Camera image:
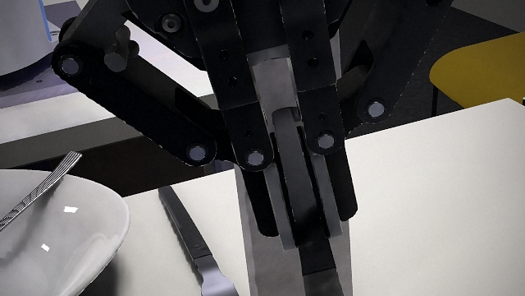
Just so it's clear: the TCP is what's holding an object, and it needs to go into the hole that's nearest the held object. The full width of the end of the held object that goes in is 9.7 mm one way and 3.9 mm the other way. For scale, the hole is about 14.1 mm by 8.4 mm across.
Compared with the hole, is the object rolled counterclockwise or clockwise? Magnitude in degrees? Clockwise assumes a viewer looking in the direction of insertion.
counterclockwise, 9°
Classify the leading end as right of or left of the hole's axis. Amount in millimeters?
left, 3.2 mm
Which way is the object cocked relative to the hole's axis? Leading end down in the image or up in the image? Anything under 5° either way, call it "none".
up
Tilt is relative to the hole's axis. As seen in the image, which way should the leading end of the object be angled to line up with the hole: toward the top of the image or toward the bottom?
bottom
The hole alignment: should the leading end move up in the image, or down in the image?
down
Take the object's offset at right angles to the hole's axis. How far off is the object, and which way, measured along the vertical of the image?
3.2 mm toward the top
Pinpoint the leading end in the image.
[281, 111]
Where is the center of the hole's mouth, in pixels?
[286, 115]
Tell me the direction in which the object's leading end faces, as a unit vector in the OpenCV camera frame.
[-0.09, -0.53, 0.84]
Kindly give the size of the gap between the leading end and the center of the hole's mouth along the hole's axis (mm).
2.3 mm
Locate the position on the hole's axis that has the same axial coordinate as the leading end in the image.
[287, 117]
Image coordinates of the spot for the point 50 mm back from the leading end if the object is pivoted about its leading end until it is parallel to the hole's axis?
[311, 156]
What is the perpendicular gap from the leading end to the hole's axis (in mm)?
4.6 mm
